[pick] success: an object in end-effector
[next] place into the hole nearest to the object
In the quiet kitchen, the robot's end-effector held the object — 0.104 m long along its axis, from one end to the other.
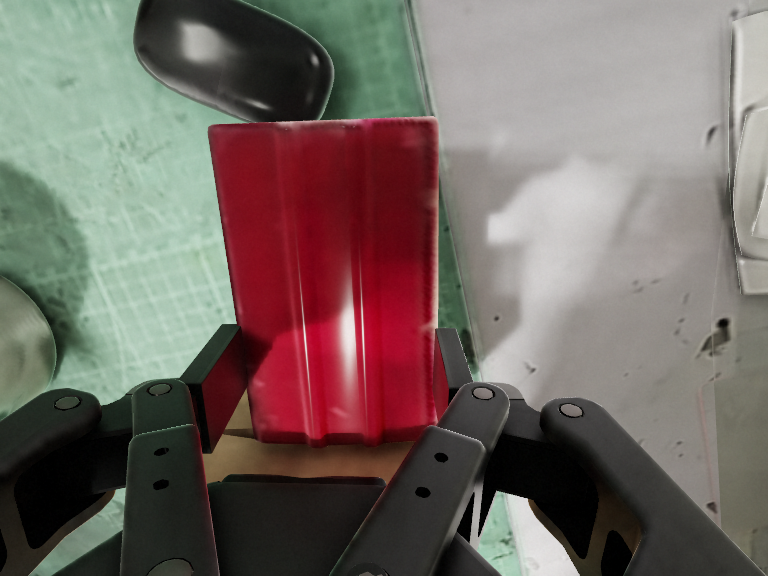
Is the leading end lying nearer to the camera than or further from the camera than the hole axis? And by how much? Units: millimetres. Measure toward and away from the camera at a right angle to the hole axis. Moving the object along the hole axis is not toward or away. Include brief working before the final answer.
Leading end at [345, 444], hole at [303, 433]
Gap along the axis ≈ 2.0 mm
Pushed straight in, it lands at [345, 449]
Its miss has a component of 22.2 px nearer to the camera
Scale that way ≈ 1.8 px/mm
Offset = 22.2 / 1.8 = 12.3 mm
Final answer: 12.3 mm nearer
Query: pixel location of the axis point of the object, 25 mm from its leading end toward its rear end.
[340, 379]
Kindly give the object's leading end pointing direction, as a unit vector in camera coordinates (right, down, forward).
[0.04, 0.94, 0.35]
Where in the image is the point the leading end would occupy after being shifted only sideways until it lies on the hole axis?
[303, 428]
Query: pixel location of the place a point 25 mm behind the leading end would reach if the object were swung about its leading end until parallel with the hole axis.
[339, 380]
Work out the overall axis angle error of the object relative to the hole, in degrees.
1
